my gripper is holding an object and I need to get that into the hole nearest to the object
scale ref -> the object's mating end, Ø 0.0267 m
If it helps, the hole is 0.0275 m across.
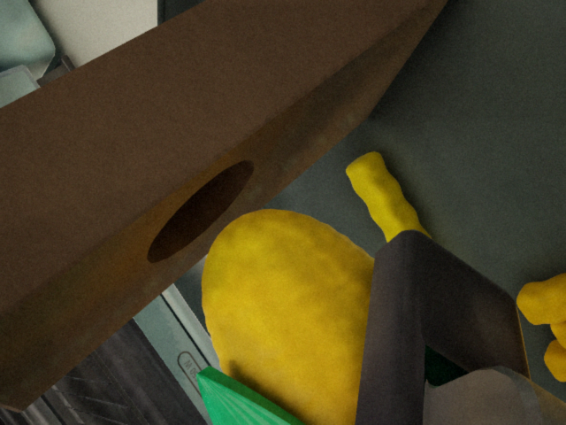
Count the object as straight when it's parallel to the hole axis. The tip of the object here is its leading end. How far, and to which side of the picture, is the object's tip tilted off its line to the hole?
8° to the right

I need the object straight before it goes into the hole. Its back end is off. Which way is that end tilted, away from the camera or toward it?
Toward the camera.

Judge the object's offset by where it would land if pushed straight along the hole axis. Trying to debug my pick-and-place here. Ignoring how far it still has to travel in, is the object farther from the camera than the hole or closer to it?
Closer

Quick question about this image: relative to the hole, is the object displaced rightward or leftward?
It's displaced rightward.

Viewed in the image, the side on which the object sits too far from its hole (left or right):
Right
